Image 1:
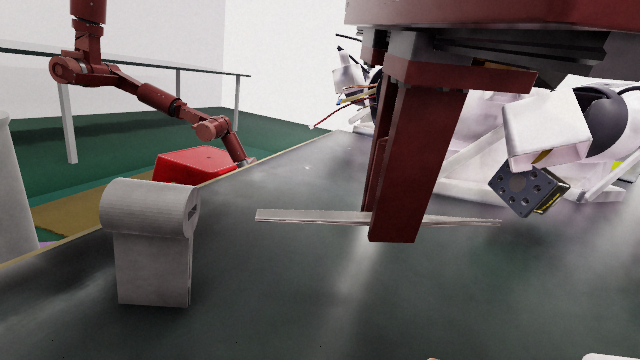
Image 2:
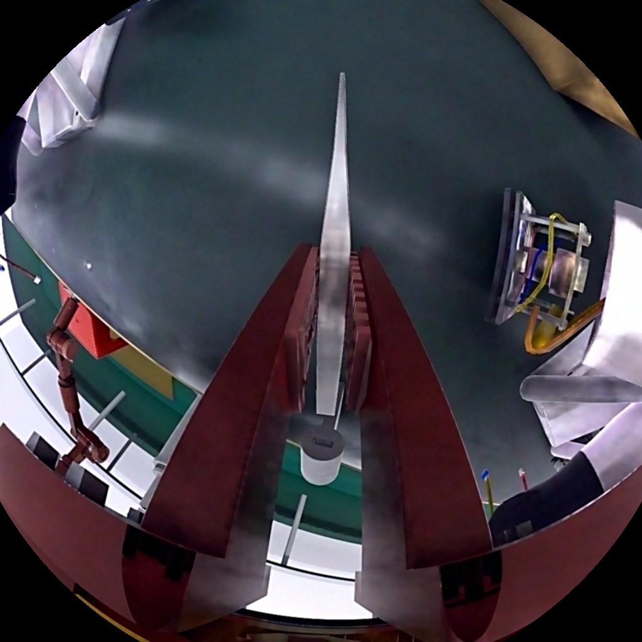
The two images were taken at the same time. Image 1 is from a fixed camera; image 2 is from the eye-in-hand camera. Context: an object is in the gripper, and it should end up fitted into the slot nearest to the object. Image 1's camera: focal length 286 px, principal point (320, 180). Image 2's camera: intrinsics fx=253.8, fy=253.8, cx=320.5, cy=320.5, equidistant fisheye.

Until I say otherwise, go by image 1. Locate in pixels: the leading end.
(256, 215)
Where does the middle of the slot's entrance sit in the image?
(192, 212)
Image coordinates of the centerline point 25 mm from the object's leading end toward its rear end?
(309, 217)
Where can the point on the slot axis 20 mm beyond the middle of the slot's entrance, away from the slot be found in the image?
(236, 216)
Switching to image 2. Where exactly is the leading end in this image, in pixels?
(325, 412)
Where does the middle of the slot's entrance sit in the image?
(322, 442)
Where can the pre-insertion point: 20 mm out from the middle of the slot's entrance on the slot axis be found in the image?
(325, 421)
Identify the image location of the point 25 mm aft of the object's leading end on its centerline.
(328, 376)
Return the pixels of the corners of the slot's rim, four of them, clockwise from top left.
(314, 437), (332, 442), (331, 447), (312, 443)
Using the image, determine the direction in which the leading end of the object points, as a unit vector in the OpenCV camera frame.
[-0.03, 0.83, 0.56]
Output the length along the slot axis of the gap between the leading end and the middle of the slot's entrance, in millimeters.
29
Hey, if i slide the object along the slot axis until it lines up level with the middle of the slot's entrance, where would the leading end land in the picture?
(322, 445)
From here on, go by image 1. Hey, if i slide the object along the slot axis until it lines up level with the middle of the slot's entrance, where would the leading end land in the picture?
(192, 208)
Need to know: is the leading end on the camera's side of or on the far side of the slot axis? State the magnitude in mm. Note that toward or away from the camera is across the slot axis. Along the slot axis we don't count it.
1 mm to the camera's side
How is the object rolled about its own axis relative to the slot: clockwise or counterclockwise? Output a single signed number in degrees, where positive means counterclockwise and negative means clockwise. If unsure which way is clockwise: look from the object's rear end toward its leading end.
8
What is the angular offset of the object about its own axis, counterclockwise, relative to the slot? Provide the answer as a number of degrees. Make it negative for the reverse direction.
8
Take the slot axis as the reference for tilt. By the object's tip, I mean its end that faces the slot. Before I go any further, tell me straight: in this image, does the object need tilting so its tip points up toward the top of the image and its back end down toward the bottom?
Yes
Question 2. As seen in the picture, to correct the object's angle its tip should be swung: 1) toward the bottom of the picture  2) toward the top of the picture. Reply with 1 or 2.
2
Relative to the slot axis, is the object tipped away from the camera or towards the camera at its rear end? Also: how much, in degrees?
2° towards
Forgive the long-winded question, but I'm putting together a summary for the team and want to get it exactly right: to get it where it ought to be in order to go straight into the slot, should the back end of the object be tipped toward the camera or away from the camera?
Away
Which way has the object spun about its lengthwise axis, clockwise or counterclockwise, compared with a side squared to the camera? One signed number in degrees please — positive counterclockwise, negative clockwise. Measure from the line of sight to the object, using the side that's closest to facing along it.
32
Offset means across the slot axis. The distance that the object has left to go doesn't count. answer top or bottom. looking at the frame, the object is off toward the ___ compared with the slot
top
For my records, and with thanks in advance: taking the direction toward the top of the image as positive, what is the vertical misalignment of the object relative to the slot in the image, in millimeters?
+2 mm
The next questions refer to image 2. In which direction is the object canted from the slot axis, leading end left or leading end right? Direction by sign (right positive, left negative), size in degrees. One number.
1
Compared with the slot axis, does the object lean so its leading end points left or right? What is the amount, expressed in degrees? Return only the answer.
1° right
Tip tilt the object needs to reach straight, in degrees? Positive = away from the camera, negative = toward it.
-4°
